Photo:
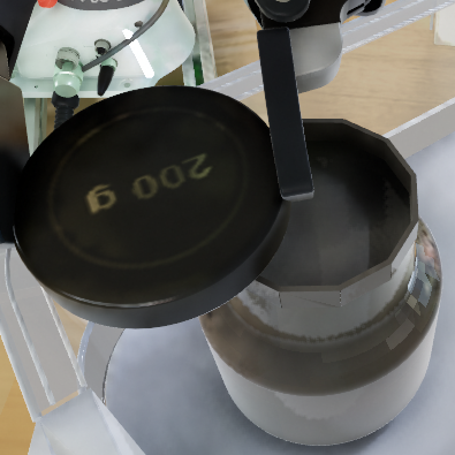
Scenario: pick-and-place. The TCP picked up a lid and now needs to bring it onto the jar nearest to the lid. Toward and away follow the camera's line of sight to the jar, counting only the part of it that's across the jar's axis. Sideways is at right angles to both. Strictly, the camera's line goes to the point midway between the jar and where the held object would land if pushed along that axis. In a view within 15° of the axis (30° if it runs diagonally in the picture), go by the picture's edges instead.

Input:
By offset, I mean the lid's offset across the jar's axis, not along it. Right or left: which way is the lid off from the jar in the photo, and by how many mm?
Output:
Left, 34 mm

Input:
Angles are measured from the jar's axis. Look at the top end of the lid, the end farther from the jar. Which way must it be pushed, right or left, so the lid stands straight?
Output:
Right

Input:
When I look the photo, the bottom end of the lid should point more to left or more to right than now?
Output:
left

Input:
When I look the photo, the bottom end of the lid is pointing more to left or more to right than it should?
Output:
right
